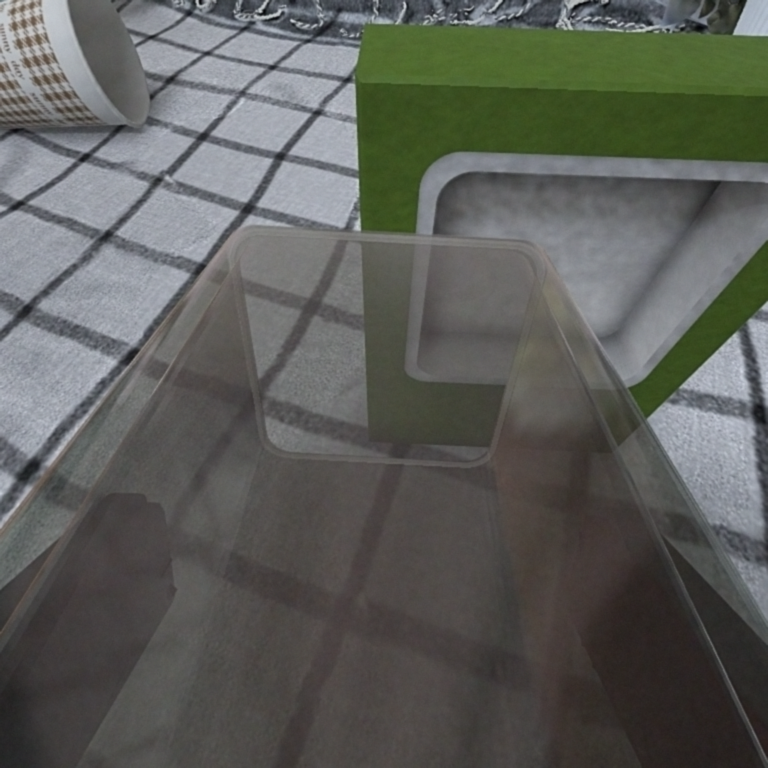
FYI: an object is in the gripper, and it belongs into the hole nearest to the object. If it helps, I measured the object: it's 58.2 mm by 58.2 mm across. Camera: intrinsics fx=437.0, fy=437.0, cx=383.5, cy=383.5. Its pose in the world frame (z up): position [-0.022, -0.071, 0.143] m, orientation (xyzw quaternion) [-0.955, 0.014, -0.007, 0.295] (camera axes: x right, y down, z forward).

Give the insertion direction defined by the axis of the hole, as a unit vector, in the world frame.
[0.08, 1.00, 0.00]

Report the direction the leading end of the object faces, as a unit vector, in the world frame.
[0.06, 0.95, -0.32]

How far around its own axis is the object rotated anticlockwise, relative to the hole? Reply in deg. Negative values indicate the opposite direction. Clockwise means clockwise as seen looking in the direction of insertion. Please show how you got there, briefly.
Across its leading end, its midline runs from [245, 360] to [517, 375]
Matched to the hole, that would run from [246, 363] to [518, 372]
So it's rolled about 1° clockwise
=> -1

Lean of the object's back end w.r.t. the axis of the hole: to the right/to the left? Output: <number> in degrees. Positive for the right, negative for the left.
+5

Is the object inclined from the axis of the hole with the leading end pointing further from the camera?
Yes

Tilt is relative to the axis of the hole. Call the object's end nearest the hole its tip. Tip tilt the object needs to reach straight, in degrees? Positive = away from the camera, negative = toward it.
-18°

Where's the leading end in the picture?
[382, 367]

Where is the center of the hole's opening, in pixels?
[557, 303]

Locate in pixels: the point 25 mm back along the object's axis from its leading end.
[377, 453]

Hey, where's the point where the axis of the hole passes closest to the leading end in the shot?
[571, 360]

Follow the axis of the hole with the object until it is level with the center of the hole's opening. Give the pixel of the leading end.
[385, 313]

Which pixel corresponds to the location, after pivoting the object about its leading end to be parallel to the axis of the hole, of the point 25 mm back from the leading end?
[375, 478]

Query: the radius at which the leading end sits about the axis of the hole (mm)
38.6
